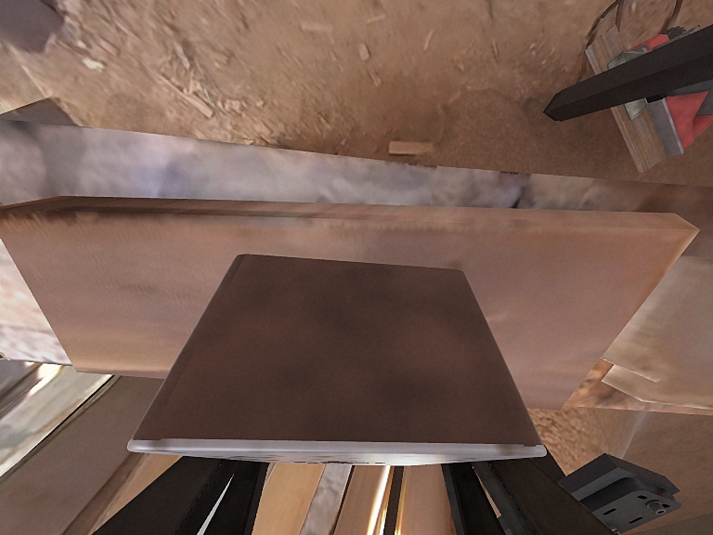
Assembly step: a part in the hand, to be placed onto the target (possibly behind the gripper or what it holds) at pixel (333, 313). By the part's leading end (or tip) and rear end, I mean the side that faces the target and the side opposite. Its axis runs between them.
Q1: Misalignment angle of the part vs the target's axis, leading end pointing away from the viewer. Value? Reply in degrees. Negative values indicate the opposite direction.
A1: -24
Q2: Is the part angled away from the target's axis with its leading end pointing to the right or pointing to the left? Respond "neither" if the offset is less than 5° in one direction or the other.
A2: neither
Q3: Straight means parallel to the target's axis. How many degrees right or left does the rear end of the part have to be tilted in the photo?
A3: 3° left.
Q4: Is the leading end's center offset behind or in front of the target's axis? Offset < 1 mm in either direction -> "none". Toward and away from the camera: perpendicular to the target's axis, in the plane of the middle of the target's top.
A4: In front
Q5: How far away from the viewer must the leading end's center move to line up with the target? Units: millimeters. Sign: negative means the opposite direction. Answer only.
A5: 2.6
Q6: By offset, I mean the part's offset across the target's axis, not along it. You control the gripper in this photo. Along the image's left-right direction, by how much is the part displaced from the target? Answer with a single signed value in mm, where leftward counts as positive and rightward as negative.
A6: -14.2 mm
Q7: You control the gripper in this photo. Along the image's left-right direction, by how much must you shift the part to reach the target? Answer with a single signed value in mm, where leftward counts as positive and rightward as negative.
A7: +14.2 mm
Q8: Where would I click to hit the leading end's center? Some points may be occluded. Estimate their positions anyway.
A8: (355, 356)
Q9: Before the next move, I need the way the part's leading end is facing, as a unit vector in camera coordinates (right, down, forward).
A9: [0.01, -0.73, 0.69]
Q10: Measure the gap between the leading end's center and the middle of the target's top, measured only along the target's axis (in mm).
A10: 34.7
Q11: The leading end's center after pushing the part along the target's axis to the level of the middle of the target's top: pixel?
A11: (356, 312)
